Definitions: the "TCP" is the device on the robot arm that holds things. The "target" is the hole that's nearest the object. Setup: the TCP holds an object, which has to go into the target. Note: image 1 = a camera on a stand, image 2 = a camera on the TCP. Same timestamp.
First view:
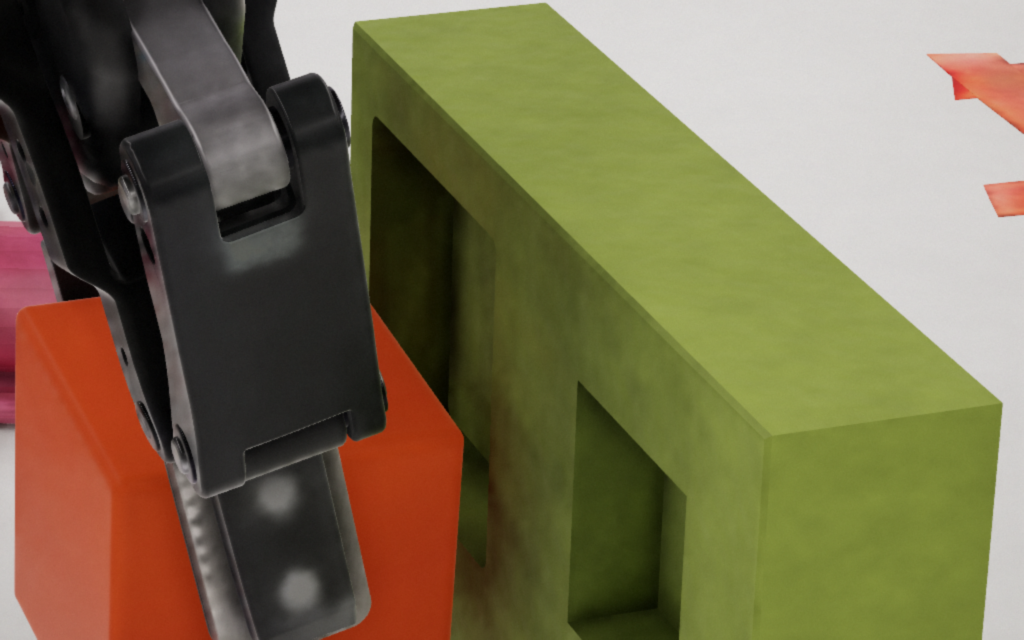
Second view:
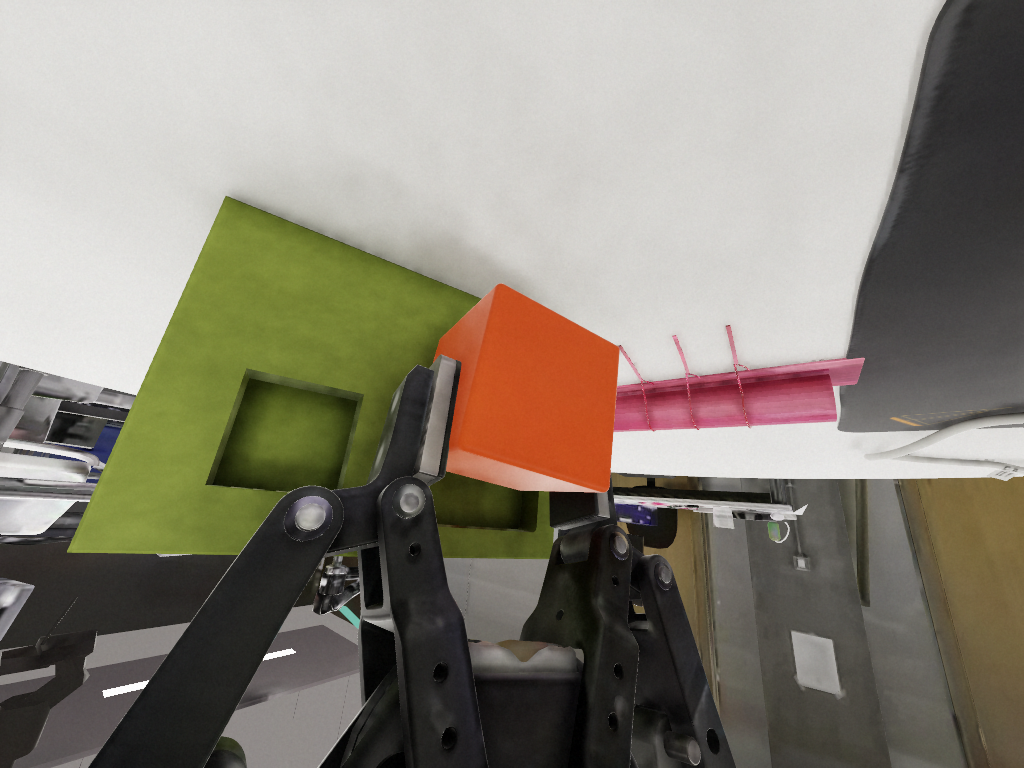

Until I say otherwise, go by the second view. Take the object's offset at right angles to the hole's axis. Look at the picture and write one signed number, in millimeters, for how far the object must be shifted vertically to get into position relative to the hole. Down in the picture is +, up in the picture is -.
+21 mm

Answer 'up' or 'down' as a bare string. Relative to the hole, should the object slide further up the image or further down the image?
down

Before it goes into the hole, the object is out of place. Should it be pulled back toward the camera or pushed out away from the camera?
Pushed out

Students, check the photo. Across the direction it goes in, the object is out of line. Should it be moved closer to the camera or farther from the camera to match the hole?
Farther

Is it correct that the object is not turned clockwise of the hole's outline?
No

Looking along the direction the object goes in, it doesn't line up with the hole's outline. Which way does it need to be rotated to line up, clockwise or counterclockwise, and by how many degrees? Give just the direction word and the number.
counterclockwise 6
